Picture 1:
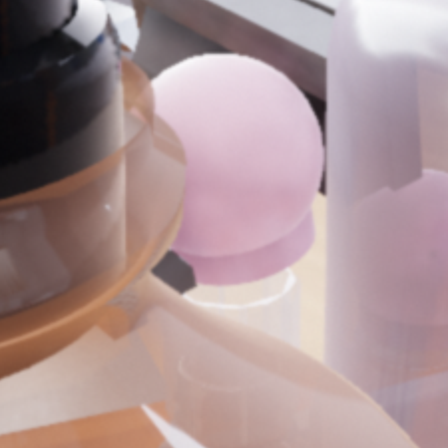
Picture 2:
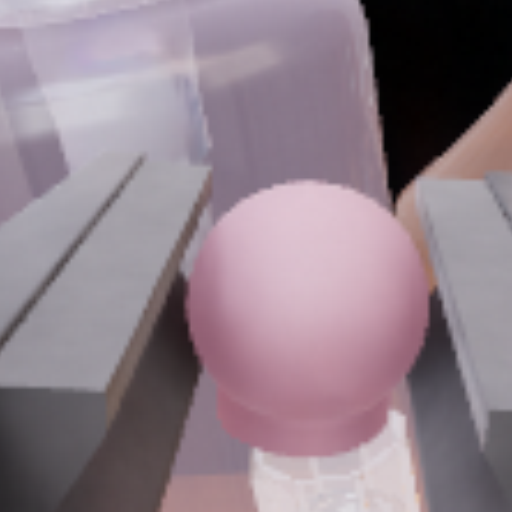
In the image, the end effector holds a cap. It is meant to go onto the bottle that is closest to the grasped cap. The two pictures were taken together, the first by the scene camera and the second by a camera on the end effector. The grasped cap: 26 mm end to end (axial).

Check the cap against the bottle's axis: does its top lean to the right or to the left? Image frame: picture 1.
Left
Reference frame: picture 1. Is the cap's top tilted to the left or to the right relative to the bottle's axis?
Left
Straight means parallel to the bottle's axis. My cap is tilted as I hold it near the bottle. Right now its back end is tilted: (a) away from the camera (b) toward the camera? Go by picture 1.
b
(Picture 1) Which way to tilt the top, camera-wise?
Away from the camera.
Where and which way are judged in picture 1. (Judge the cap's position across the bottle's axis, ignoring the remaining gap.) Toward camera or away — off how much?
1.1 mm away from the camera.
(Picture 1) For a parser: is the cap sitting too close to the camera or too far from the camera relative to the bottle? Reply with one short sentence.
It is too far from the camera.
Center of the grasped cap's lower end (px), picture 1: [243, 245]
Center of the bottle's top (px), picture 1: [230, 278]
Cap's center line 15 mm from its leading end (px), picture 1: [218, 143]
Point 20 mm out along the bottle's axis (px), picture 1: [228, 133]
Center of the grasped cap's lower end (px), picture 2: [302, 406]
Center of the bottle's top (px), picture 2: [328, 436]
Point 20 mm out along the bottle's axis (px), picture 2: [295, 276]
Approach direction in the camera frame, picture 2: [0.16, 0.91, 0.38]
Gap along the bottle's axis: 4.3 mm
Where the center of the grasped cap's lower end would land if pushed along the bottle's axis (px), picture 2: [309, 438]
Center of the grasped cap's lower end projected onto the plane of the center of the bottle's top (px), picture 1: [244, 274]
